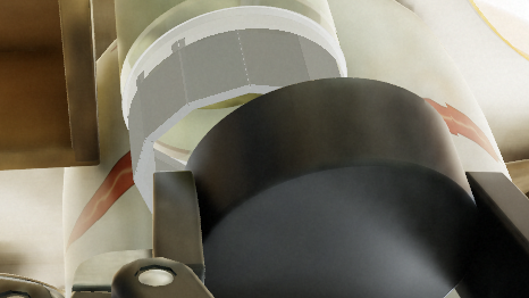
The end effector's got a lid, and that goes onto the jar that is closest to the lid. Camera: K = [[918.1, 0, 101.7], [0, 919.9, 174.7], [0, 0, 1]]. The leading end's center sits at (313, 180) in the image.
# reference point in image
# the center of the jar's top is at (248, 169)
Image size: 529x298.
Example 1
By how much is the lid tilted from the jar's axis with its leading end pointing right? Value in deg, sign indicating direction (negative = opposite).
0
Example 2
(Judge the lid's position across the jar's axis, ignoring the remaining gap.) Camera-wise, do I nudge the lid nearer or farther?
farther
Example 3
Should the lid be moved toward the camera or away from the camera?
away from the camera
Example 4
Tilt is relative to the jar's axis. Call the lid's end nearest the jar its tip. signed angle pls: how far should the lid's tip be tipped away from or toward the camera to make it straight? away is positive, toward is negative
-3°
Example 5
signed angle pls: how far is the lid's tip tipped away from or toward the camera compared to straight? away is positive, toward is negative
+3°
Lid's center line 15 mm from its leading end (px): (329, 243)
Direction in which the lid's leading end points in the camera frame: [-0.02, -0.71, 0.70]
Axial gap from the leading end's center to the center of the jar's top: 6.9 mm
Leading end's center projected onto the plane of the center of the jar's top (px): (307, 153)
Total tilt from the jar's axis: 3°
